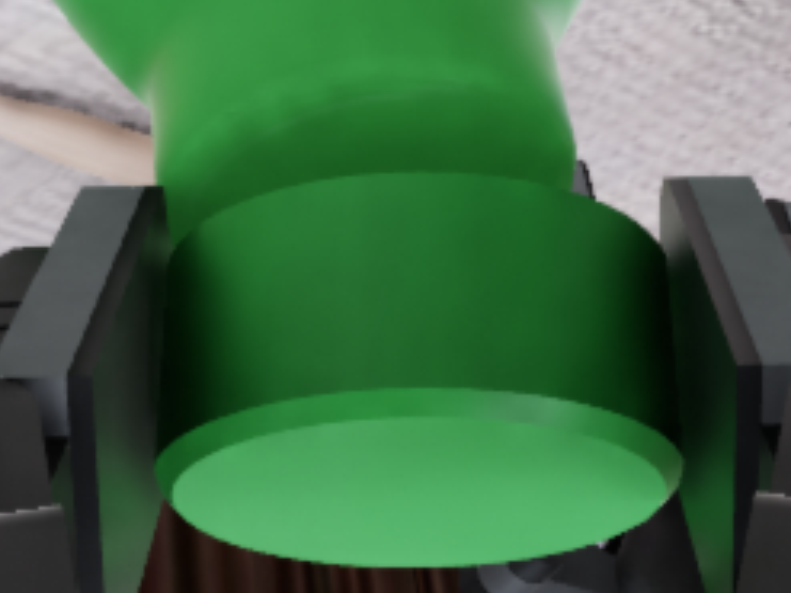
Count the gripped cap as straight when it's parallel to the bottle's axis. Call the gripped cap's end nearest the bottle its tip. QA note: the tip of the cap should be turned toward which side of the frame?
Left

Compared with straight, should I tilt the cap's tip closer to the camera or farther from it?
Farther from the camera.

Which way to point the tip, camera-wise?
Away from the camera.

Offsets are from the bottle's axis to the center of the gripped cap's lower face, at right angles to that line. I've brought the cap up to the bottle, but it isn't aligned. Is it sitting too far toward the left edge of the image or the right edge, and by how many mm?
The right edge, 3 mm

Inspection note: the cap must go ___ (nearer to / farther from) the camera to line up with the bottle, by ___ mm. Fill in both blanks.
Nearer to, 5 mm

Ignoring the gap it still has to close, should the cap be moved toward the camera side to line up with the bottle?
Yes
